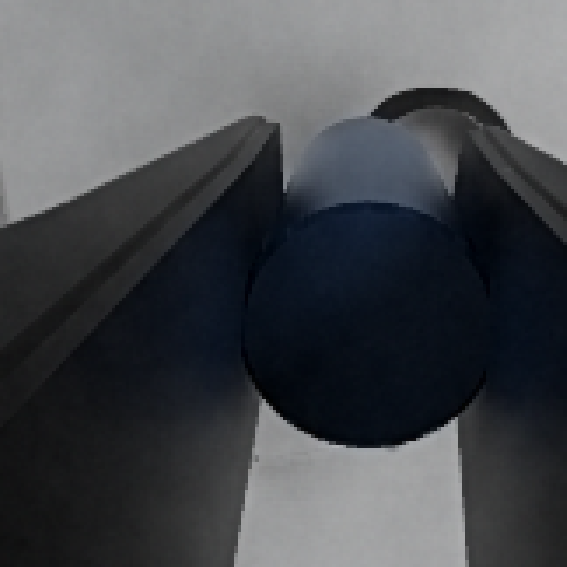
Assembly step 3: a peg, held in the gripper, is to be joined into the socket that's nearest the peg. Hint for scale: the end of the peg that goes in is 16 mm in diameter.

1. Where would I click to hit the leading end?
(365, 188)

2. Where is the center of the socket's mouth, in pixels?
(436, 175)

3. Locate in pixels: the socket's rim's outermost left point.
(367, 175)

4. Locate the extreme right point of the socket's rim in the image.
(505, 175)

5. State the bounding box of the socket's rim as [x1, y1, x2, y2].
[368, 107, 504, 243]

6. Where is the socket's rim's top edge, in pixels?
(437, 105)

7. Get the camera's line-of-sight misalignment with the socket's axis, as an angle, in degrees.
8

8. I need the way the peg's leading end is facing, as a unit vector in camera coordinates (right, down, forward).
[0.02, -0.10, 0.99]

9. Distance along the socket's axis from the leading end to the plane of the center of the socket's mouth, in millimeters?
Unclear from nearly end-on: roughly 6 to 19 mm. A look from the side would help.

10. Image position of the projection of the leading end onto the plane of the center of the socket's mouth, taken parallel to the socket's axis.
(363, 175)

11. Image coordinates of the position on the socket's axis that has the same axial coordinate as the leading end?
(447, 188)

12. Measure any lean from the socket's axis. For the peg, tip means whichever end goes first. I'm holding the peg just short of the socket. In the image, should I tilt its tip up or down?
Down

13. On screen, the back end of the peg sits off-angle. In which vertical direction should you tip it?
Up

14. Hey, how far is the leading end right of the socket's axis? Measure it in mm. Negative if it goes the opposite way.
-9.1

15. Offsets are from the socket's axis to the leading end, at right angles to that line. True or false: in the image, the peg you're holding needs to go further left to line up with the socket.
False

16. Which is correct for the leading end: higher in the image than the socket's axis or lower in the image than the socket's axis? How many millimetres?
0.1 mm higher
